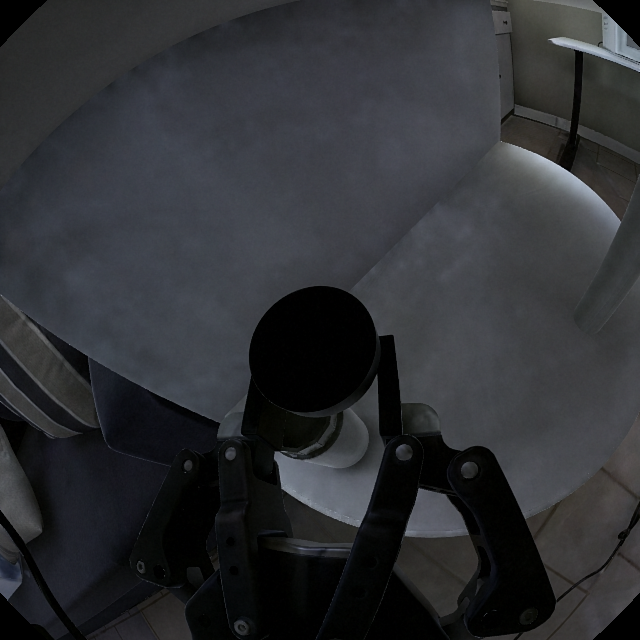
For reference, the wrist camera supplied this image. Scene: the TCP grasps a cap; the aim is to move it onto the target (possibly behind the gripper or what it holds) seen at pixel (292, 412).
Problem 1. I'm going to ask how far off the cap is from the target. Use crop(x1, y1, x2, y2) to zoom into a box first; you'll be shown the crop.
crop(270, 220, 580, 530)
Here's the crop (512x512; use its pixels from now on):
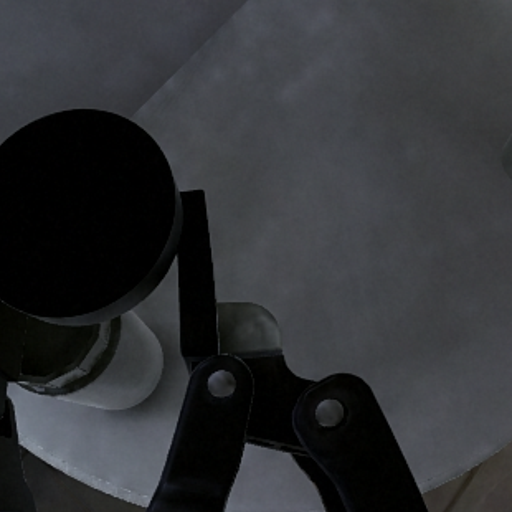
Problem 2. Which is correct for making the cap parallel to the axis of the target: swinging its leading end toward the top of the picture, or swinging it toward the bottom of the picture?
down
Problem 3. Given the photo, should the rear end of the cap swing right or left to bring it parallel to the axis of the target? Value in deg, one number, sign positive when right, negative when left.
0
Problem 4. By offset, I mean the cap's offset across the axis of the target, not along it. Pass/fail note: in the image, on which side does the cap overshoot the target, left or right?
Right
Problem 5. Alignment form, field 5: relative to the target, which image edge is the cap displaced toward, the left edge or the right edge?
Right edge
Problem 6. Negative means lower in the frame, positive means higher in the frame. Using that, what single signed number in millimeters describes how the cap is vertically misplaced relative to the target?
+11 mm
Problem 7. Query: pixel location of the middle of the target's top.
[37, 317]
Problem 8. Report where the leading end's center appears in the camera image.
[80, 223]
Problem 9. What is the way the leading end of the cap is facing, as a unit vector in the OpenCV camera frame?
[0.31, 0.45, 0.84]
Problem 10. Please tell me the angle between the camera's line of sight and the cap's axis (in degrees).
28°
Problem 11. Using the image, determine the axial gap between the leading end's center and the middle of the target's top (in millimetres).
35 mm
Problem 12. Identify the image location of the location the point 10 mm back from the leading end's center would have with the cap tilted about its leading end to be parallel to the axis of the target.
[64, 202]
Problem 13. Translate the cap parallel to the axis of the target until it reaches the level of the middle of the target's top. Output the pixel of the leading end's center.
[119, 274]
